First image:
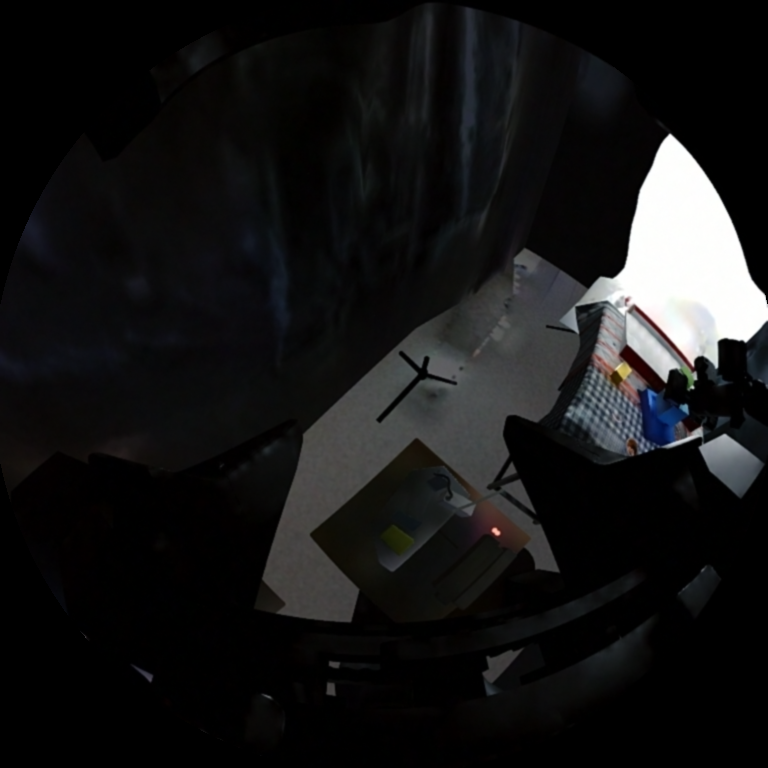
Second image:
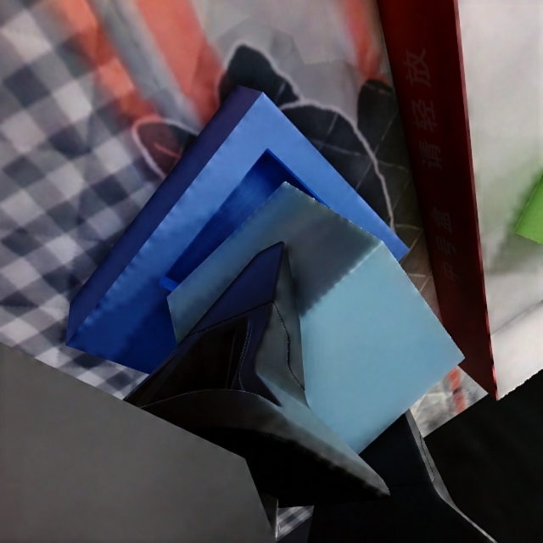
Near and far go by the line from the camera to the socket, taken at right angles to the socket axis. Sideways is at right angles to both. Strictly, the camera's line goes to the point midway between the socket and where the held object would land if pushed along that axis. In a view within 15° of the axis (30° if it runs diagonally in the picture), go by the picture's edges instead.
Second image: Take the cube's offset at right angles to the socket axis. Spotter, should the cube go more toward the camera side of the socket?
Yes
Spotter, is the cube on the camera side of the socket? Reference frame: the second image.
No
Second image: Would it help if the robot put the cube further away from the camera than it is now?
No
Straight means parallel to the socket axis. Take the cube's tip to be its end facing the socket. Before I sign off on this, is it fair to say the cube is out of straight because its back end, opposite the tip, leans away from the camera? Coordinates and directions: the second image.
No
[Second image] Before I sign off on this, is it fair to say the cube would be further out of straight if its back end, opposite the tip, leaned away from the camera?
No
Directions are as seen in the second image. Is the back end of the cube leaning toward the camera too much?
Yes
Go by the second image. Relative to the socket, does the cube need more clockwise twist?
No.
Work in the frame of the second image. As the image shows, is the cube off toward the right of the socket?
No
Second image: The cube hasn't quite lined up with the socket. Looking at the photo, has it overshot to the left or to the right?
It has overshot to the left.
